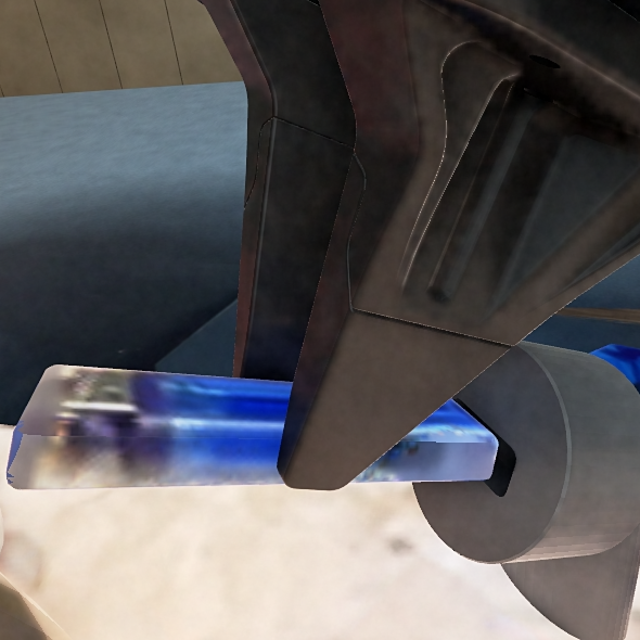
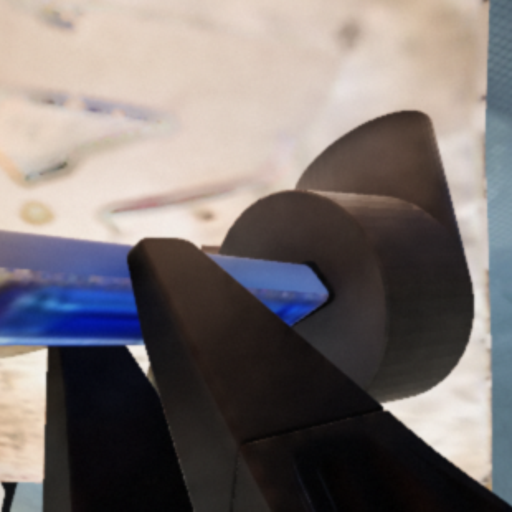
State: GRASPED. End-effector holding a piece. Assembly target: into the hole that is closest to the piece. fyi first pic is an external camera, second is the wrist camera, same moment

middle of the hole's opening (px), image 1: (477, 444)
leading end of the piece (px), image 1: (469, 434)
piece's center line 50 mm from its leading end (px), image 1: (233, 427)
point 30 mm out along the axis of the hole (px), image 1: (357, 438)
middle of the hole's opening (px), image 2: (286, 301)
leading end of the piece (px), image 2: (286, 306)
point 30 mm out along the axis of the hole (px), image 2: (169, 309)
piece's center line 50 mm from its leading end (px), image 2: (68, 294)
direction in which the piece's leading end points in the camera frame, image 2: [0.82, 0.12, 0.56]
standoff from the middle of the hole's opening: 2.1 mm
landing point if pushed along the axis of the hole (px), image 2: (294, 306)
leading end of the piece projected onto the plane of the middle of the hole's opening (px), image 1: (476, 434)

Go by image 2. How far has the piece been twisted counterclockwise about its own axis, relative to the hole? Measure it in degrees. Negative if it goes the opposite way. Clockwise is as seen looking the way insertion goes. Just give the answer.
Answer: 4

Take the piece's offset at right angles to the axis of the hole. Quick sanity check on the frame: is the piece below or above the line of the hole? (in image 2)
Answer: Below

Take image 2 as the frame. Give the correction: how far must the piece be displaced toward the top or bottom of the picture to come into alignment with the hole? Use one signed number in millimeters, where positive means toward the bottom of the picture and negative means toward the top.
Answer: -1.0 mm

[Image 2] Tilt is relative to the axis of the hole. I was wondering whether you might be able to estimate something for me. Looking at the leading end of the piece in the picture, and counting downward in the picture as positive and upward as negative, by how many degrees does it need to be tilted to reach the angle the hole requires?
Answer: -5°

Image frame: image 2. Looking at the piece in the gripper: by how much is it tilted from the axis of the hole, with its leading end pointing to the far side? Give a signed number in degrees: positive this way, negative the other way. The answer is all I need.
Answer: 1

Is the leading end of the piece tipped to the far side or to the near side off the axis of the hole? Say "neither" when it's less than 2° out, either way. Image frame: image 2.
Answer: neither

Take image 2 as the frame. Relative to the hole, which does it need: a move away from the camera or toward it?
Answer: away

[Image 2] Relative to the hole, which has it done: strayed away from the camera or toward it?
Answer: toward

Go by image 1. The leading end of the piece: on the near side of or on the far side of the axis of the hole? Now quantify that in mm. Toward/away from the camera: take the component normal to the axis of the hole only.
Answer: far side, 0.2 mm
